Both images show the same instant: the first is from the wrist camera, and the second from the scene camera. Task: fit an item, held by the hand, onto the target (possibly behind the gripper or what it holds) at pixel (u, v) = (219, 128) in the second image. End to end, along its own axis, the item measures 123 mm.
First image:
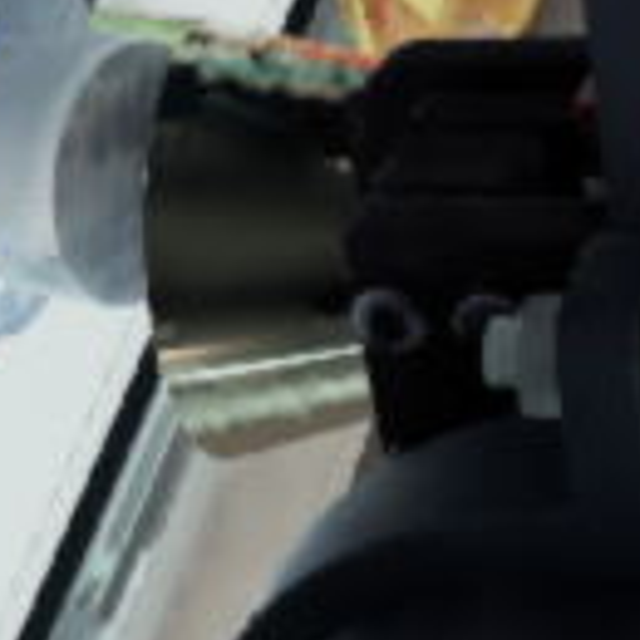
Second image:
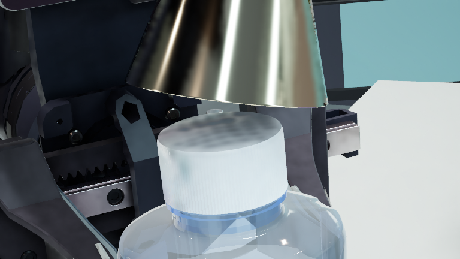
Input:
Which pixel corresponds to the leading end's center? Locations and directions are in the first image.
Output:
(228, 240)
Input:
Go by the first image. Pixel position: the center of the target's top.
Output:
(143, 175)
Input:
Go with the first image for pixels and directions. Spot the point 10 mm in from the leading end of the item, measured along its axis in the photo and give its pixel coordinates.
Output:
(309, 237)
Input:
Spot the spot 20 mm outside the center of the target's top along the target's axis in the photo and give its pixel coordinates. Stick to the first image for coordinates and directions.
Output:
(284, 199)
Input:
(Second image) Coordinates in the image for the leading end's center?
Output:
(226, 91)
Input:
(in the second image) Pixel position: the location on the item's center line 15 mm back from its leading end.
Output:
(233, 33)
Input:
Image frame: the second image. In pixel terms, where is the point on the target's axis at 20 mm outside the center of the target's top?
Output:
(212, 55)
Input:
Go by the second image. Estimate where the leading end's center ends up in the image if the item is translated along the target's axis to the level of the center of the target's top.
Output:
(230, 134)
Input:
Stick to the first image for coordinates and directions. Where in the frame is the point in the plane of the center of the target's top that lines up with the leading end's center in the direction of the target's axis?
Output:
(149, 225)
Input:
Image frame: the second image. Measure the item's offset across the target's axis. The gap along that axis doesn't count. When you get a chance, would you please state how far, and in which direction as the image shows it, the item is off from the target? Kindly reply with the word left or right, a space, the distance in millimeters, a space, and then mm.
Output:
right 2.7 mm
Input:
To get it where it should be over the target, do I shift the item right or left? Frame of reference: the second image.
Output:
left
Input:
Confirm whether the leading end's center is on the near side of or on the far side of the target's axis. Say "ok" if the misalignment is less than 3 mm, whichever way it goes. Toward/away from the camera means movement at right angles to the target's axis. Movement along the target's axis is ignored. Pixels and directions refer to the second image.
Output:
Near side
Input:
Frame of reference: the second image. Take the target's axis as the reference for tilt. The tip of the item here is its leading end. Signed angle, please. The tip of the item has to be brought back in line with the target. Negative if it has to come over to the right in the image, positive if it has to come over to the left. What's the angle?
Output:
-12°
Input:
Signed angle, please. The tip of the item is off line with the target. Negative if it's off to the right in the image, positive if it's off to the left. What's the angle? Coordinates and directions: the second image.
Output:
12°
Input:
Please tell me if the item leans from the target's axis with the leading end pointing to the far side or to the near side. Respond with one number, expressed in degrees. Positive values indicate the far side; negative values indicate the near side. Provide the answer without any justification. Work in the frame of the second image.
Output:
-11
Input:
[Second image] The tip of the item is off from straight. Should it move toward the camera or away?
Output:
away
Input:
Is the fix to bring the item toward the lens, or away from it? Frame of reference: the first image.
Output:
Toward the lens, 3.1 mm.
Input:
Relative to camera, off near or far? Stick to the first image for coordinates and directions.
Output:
Far
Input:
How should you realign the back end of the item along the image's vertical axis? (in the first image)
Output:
Tilt it down
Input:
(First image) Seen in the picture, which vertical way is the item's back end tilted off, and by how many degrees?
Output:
Up, 11°
